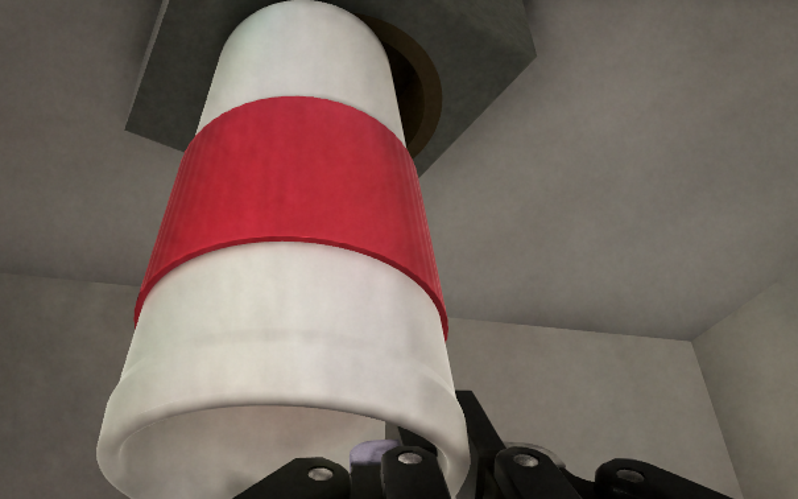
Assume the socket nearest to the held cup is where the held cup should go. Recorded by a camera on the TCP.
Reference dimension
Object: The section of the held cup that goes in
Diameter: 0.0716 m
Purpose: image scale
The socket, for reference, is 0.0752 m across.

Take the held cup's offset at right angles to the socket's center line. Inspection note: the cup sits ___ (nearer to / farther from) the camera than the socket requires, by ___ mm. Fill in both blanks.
Nearer to, 16.3 mm
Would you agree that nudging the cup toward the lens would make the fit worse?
Yes
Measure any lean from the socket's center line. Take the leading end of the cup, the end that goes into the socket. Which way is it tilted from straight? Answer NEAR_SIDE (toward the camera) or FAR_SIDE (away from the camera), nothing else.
FAR_SIDE
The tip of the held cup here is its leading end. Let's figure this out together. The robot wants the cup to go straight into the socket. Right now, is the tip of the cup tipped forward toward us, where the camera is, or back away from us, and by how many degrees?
Back away from us, 4 degrees.
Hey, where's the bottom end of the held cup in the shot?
[304, 85]
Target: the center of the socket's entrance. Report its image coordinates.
[333, 112]
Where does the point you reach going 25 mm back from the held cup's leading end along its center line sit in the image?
[302, 126]
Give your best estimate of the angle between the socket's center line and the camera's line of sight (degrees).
41°
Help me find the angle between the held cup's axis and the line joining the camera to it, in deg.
34°
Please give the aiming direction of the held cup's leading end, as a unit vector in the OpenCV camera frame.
[0.02, -0.82, 0.58]
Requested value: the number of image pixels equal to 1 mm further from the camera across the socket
1.9
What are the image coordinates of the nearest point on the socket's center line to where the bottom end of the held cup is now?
[333, 119]
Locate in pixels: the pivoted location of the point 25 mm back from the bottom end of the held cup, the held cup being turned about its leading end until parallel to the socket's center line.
[302, 130]
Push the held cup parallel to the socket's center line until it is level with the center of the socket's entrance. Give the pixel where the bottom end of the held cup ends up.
[304, 78]
